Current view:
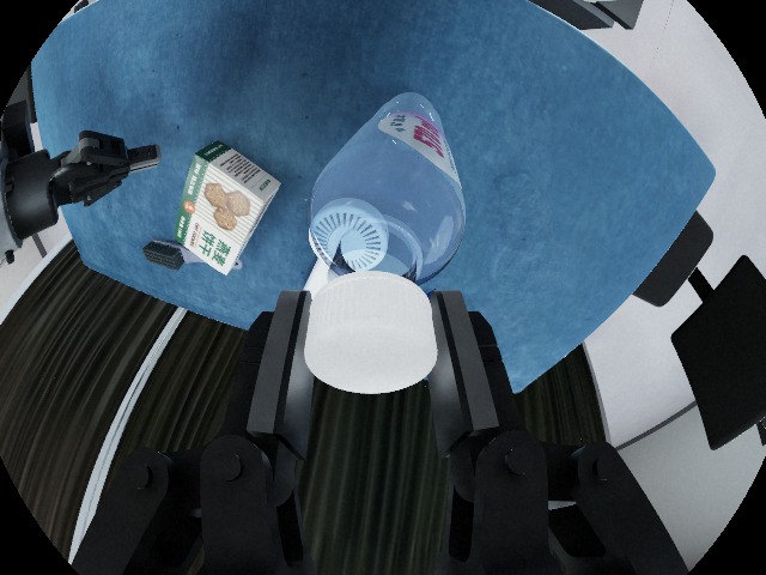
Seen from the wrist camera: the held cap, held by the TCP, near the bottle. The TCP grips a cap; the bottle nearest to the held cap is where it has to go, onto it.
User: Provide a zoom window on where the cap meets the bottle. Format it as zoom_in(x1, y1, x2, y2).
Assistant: zoom_in(250, 160, 490, 400)
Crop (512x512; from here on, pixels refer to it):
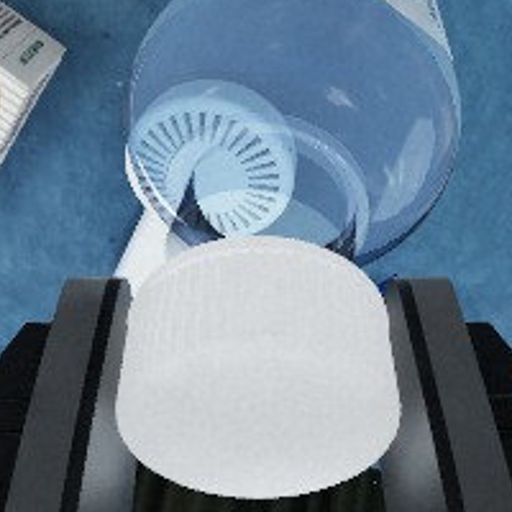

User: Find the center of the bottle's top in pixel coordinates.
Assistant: x=263, y=215

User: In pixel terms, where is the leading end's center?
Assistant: x=257, y=335

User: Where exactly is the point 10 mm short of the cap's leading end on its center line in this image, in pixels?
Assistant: x=258, y=402

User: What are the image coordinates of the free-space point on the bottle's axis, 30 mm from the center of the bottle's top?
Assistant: x=224, y=377

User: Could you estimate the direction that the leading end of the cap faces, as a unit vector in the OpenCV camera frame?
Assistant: [-0.03, -0.68, 0.73]

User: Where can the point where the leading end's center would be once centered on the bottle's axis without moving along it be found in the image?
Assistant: x=235, y=330

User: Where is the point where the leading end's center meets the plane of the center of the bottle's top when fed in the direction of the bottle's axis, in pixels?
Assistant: x=281, y=219

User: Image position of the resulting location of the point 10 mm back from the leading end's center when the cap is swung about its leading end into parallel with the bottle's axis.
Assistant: x=244, y=402

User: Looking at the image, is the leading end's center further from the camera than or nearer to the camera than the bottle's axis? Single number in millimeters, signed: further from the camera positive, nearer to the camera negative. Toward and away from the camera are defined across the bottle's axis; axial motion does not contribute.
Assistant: 0.1

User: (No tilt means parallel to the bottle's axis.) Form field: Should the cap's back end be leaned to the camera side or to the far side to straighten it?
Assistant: The back end should be leaned 3° to the far side.

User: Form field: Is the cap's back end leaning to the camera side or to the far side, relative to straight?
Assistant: The back end leans 3° to the camera side.

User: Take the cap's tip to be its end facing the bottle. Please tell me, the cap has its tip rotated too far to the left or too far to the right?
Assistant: Too far to the left.

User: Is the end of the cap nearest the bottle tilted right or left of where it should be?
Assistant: left

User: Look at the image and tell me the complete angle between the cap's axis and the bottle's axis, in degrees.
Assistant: 9
